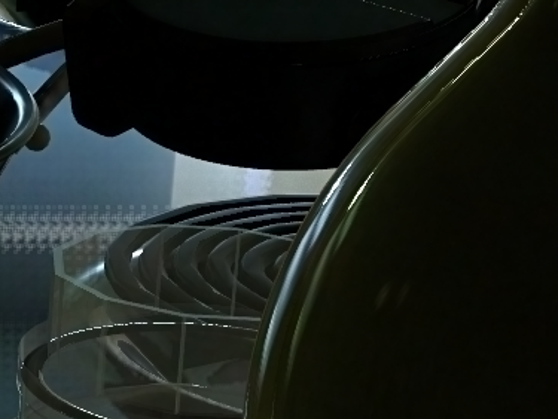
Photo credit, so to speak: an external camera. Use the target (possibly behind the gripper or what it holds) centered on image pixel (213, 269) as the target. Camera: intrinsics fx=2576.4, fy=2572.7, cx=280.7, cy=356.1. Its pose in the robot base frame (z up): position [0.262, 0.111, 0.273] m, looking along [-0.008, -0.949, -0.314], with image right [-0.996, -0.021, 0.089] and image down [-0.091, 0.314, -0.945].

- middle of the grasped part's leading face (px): (300, 88)
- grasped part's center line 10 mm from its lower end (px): (298, 26)
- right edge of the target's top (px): (378, 284)
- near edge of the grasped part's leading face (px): (299, 172)
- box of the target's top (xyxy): [51, 224, 377, 320]
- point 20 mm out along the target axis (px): (224, 139)
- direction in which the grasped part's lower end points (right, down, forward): [0.02, 0.86, 0.52]

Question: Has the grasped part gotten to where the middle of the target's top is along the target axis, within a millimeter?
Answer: no
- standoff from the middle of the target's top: 27 mm
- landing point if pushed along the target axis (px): (284, 258)

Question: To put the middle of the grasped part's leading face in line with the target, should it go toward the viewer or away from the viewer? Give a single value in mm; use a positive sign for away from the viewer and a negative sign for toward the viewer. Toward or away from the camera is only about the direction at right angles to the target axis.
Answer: -9

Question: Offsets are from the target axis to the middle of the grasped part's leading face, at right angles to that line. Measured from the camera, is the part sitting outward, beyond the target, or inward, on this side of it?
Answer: Outward

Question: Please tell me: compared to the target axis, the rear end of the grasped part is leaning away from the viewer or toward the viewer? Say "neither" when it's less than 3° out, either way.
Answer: toward

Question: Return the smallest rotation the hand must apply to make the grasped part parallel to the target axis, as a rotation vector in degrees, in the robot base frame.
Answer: [13, -6, 0]

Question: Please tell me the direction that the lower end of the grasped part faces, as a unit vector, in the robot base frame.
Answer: [-0.11, -0.22, -0.97]

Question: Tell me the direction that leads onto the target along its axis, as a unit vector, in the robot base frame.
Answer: [0.00, 0.00, -1.00]

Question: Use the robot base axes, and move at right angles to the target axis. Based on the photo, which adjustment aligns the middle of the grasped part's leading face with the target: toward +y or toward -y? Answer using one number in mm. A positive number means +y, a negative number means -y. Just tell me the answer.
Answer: +10

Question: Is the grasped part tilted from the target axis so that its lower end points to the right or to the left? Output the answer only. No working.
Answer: right

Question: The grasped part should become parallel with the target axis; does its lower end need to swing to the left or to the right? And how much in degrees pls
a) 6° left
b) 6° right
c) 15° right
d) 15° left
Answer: a

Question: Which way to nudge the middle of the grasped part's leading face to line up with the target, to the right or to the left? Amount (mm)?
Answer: 10 mm left

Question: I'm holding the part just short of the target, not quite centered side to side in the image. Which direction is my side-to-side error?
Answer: Rightward.
